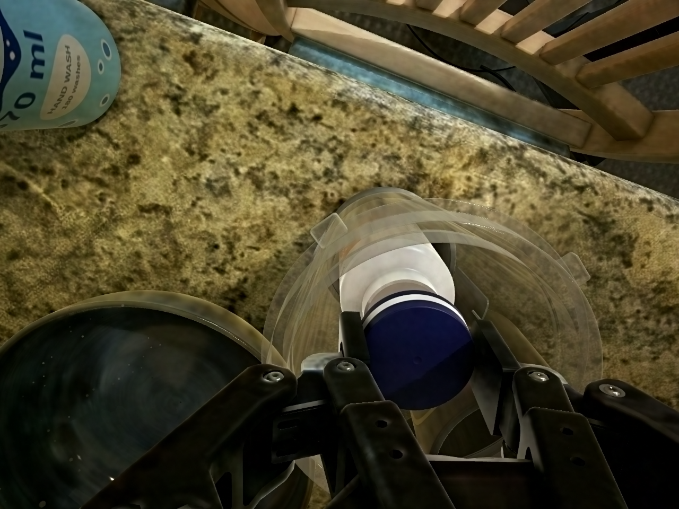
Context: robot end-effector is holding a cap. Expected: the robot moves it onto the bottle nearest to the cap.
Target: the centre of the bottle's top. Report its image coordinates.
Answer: (403, 317)

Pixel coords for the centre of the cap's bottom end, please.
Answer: (411, 341)

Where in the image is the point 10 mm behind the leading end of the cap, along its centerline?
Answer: (415, 355)

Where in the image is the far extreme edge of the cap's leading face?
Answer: (426, 388)

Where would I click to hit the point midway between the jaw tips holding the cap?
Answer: (411, 338)

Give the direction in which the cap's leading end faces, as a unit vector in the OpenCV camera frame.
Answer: [0.00, -0.29, 0.96]

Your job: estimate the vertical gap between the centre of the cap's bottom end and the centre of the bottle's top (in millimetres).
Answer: 17.9 mm

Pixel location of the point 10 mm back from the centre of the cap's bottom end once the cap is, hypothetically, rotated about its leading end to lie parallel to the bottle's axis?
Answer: (416, 355)

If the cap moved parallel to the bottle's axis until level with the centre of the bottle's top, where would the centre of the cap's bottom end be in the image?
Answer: (404, 321)

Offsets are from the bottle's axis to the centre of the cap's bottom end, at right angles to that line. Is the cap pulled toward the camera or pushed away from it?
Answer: pushed

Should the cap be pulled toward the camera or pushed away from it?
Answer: pulled
